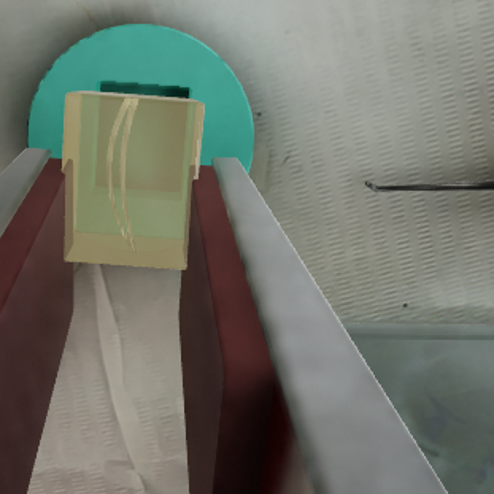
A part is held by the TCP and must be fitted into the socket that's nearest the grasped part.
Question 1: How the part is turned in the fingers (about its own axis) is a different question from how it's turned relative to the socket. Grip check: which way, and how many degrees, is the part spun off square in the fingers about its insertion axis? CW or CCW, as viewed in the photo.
CW 1.6°
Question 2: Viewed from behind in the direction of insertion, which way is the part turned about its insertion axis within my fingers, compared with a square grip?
Clockwise
